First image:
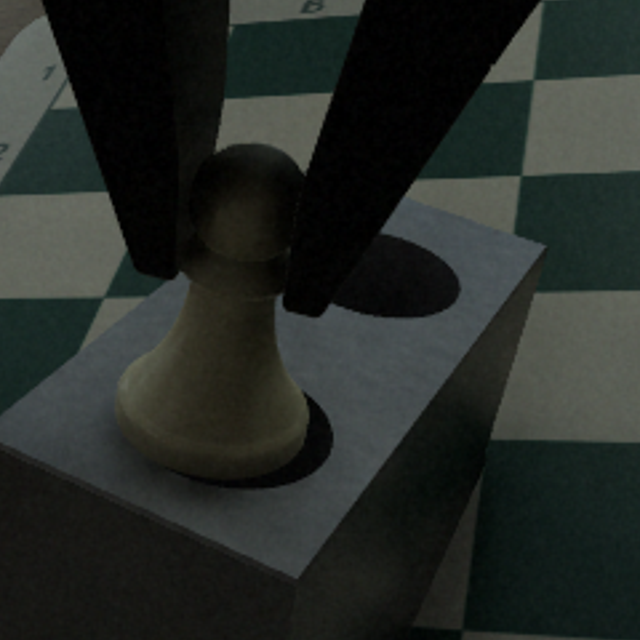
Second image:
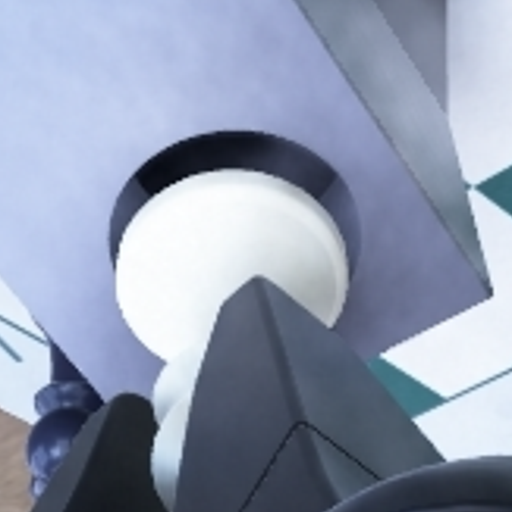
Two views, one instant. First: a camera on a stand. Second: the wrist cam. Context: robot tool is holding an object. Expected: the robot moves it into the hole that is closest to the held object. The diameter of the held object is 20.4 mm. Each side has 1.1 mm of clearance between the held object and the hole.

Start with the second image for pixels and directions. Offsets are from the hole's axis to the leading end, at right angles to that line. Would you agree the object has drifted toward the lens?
No

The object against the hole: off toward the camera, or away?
away

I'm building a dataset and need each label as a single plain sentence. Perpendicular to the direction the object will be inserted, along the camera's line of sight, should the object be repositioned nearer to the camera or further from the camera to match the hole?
It should be repositioned nearer to the camera.
